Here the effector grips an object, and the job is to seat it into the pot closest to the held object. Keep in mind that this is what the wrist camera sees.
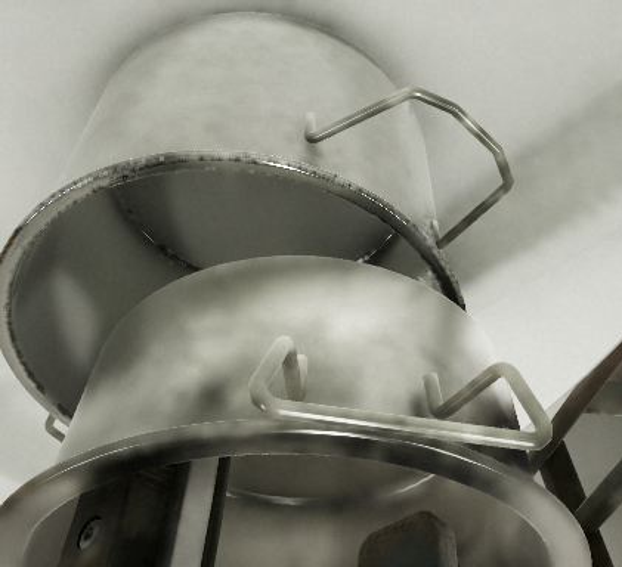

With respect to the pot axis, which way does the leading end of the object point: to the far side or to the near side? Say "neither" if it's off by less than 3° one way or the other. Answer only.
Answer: neither

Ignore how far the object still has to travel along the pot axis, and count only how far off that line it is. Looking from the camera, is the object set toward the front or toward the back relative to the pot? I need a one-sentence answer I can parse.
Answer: It is set toward the back.

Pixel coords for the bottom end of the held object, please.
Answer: [305, 395]

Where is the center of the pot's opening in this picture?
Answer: [237, 353]

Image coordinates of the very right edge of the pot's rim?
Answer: [449, 371]

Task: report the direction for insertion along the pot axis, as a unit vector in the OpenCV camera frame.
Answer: [-0.03, -0.67, 0.74]

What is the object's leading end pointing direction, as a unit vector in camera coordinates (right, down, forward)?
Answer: [-0.03, -0.68, 0.73]

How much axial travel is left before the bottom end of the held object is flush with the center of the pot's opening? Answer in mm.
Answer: 3 mm

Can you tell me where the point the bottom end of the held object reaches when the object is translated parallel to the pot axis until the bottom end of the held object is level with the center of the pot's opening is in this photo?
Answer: [305, 385]

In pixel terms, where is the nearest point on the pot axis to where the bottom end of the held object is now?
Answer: [236, 364]
